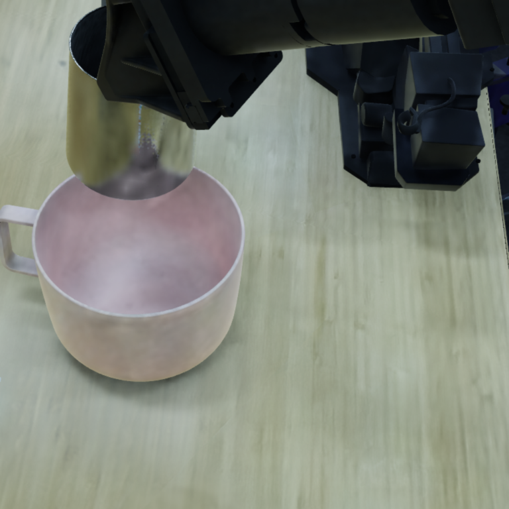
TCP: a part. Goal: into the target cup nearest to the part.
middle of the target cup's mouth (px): (139, 231)
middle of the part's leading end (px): (131, 153)
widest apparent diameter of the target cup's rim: 207 px
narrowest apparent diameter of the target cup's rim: 155 px
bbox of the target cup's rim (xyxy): [34, 158, 241, 313]
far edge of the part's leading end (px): (128, 107)
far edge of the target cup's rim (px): (135, 157)
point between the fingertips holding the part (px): (104, 86)
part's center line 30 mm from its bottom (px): (132, 117)
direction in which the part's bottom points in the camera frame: [-0.11, 0.60, 0.79]
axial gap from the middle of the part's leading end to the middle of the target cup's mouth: 30.5 mm
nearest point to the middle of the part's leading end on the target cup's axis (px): (137, 195)
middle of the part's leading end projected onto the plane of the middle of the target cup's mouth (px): (133, 188)
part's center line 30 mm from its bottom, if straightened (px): (129, 115)
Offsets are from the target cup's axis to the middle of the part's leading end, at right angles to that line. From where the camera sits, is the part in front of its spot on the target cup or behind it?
behind
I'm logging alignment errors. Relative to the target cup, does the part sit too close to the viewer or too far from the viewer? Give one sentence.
It sits too far from the viewer.
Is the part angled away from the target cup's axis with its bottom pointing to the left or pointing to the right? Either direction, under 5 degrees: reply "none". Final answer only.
none
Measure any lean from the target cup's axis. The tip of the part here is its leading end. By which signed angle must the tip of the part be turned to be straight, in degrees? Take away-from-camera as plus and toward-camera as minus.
-3°
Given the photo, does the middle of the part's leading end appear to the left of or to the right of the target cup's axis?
left
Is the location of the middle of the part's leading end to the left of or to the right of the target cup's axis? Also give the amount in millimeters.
left, 2.1 mm
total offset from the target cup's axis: 34.6 mm
